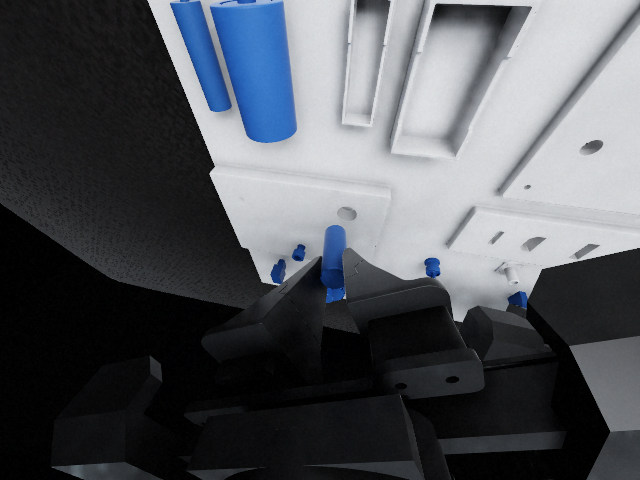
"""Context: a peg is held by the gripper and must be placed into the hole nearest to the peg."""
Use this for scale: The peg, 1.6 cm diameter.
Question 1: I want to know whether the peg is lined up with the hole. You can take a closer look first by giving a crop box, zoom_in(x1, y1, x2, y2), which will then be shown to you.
zoom_in(260, 140, 440, 320)
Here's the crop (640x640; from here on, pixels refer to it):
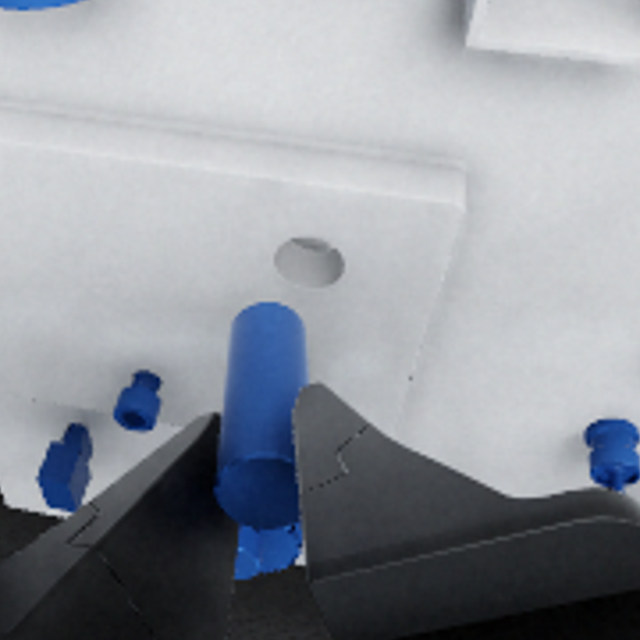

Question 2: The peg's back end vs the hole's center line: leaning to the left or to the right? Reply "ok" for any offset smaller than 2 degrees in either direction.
right

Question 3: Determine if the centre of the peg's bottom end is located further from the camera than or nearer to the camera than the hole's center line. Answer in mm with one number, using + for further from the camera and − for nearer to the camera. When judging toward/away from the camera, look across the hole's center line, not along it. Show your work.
Leading end at [267, 334], hole at [308, 264]
Gap along the axis ≈ 31.2 mm
Pushed straight in, it lands at [290, 233]
Its miss has a component of 26.7 px nearer to the camera
Scale that way ≈ 3.11 px/mm
Offset = 26.7 / 3.11 = 8.6 mm
So: -8.6

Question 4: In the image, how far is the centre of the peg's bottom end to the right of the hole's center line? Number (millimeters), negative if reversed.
-5.6

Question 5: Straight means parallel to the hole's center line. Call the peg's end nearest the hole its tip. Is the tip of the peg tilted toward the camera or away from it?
away

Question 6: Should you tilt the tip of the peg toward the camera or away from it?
toward

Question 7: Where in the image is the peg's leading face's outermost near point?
[272, 300]

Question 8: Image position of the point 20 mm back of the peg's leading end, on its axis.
[267, 389]

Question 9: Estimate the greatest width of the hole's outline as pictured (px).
71

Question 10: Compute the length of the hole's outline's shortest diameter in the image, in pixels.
50

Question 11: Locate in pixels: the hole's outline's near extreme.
[314, 238]

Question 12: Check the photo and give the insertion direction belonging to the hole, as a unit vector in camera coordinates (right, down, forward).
[0.21, -0.76, 0.61]

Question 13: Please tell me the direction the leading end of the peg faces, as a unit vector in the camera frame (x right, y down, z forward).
[0.06, -0.53, 0.85]

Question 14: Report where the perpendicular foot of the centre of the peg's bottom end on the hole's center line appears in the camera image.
[288, 365]
